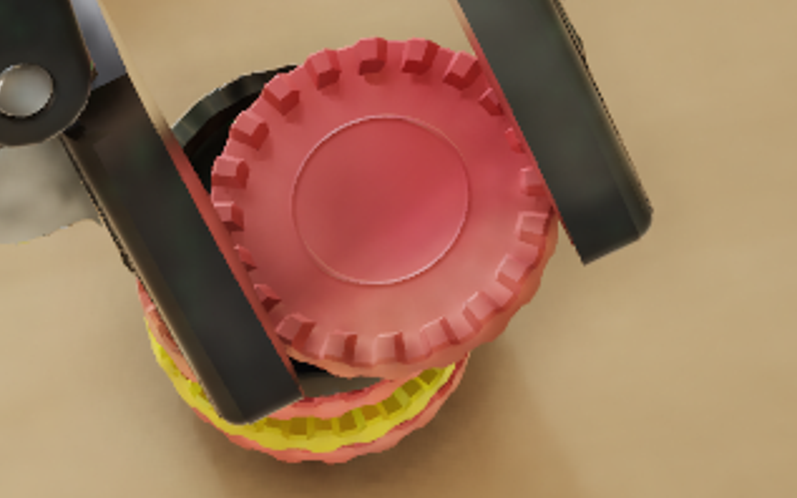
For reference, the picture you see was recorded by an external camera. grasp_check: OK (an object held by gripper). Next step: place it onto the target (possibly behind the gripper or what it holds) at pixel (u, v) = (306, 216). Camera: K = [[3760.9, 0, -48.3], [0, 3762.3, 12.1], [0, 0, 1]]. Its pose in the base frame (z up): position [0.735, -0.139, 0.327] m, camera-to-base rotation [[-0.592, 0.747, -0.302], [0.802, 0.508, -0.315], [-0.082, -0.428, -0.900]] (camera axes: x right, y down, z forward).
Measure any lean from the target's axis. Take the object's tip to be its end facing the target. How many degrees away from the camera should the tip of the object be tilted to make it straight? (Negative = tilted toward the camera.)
-2°
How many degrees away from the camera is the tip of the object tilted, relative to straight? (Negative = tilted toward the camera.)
2°
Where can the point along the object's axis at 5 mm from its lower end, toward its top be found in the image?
[377, 196]
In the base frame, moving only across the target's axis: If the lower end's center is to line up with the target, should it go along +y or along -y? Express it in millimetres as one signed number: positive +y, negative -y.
-7.7
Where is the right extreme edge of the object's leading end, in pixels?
[562, 209]
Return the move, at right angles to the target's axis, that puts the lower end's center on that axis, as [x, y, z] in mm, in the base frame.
[2.0, -7.7, 0.0]
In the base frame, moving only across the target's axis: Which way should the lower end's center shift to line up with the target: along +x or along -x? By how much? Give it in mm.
2.0 mm +x
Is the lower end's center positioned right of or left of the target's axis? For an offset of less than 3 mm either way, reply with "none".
right
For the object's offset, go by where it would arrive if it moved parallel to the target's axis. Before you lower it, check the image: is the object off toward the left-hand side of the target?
No
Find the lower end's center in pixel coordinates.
[388, 216]
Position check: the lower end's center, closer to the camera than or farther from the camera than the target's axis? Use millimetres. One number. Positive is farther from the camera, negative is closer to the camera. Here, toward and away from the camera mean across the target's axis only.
-2.4
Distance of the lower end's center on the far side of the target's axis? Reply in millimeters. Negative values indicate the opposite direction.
-2.4
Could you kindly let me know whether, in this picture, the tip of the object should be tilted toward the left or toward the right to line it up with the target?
The tip should be tilted toward the left.
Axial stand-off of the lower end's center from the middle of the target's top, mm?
6.6 mm
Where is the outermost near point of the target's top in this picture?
[300, 377]
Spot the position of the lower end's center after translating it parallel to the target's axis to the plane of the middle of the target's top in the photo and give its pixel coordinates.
[386, 243]
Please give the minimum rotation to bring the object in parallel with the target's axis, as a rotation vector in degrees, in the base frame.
[-9, -8, 0]
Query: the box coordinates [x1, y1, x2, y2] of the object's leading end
[219, 56, 560, 381]
